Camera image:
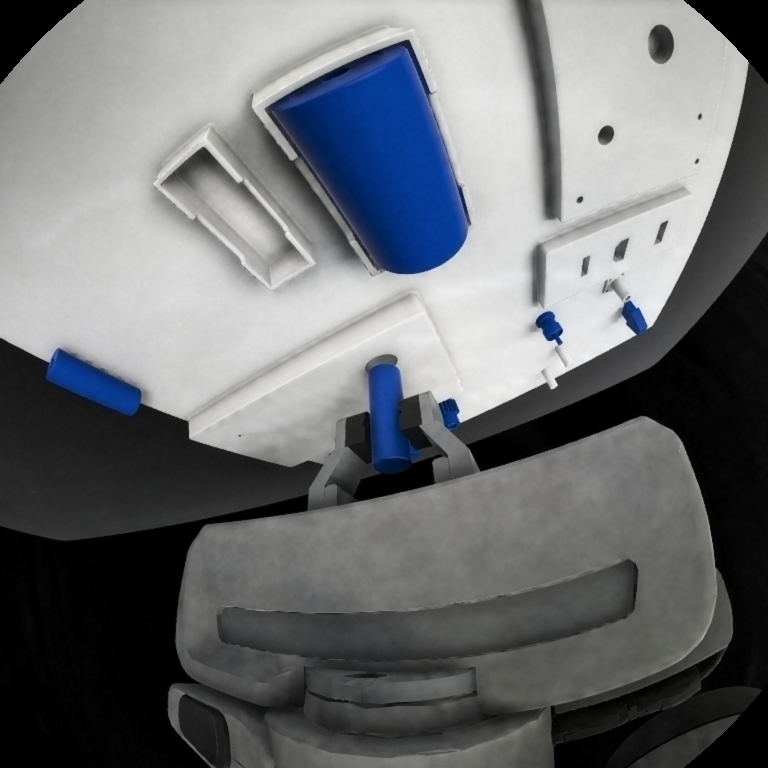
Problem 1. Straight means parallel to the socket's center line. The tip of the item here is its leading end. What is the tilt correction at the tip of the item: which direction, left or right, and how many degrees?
Left, 10.7°
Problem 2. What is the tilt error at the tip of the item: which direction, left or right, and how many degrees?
Right, 10.7°
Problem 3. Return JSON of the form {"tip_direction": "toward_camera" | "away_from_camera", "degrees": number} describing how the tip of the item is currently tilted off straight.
{"tip_direction": "away_from_camera", "degrees": 12.2}
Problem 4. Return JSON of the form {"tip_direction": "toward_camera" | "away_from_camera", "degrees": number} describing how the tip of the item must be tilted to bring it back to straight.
{"tip_direction": "toward_camera", "degrees": 12.2}
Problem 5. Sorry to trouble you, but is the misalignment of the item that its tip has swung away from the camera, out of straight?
Yes
